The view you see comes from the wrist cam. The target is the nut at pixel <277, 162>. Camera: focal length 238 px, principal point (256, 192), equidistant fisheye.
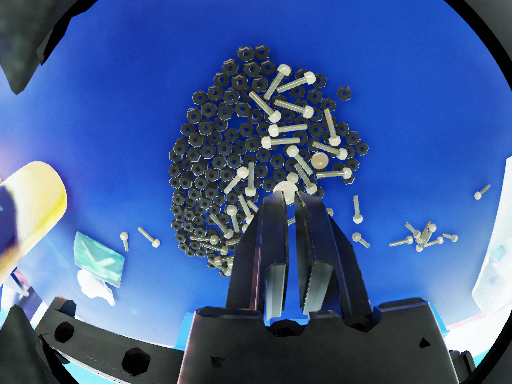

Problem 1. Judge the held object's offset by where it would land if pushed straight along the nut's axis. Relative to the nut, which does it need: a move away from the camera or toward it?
toward
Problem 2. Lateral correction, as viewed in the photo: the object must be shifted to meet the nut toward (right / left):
Left
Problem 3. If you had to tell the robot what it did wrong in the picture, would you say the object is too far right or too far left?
I'd say it's too far right.
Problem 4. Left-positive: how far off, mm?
-2 mm
